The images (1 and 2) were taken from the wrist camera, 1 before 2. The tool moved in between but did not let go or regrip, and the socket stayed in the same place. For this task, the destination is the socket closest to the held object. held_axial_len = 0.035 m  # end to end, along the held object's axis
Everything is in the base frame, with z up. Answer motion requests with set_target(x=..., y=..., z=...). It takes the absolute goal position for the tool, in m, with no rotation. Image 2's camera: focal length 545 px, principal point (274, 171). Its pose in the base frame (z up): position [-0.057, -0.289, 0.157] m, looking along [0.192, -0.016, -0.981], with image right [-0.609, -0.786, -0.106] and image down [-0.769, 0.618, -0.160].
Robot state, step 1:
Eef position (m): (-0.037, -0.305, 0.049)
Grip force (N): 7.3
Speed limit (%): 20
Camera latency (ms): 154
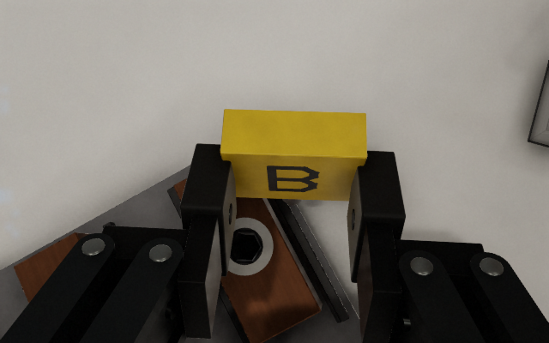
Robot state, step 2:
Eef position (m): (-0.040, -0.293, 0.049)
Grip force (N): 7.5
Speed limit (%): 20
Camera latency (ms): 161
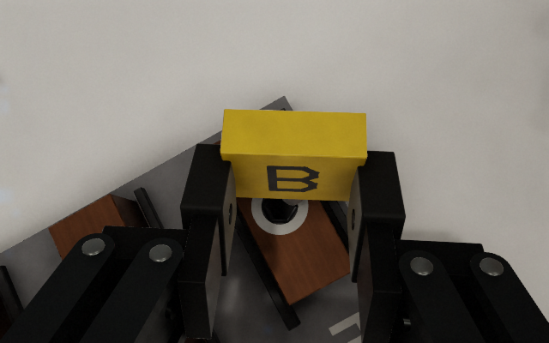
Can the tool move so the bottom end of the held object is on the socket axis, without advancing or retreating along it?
set_target(x=-0.039, y=-0.289, z=0.049)
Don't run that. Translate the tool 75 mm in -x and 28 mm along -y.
set_target(x=-0.115, y=-0.321, z=0.049)
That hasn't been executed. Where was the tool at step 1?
(-0.037, -0.305, 0.049)
